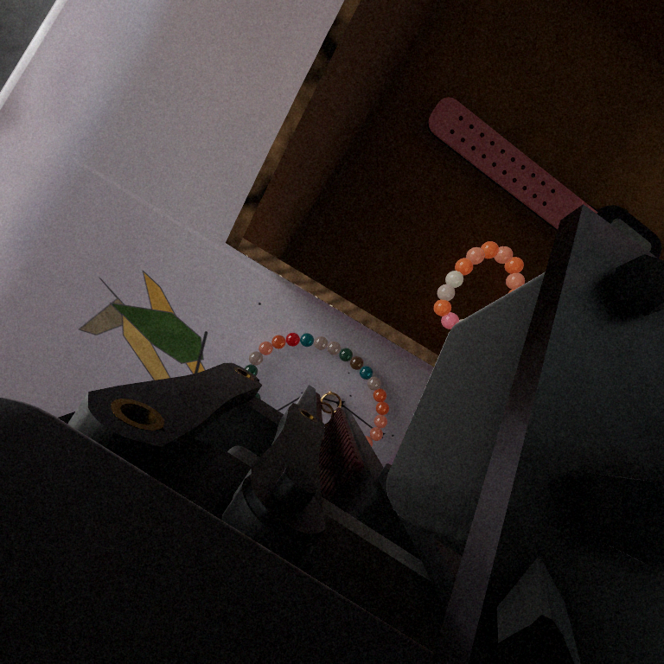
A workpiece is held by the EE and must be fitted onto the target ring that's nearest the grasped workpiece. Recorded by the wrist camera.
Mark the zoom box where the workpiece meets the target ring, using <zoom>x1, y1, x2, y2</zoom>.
<zoom>280, 350, 380, 450</zoom>
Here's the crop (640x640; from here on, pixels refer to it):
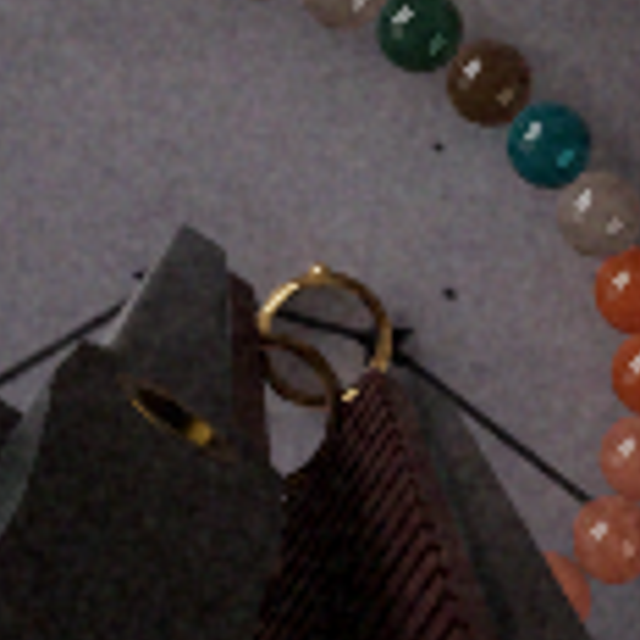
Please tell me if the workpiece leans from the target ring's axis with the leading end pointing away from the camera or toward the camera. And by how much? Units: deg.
Hard to tell from this view: somewhere between 14° toward and 15° away. I'd look again from closer, or from another side.
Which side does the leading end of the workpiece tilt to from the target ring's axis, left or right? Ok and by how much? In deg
Can't tell exactly from this view: somewhere between 7° left and 23° right. A closer look or another angle would help.
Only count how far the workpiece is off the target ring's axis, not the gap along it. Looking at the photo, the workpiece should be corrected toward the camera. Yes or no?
No
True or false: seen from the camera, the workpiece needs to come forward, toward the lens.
False
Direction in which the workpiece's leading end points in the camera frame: [-0.08, 0.04, 1.00]
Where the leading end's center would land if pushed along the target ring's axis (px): (253, 314)
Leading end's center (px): (267, 411)
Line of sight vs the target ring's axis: 18°
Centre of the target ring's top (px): (323, 339)
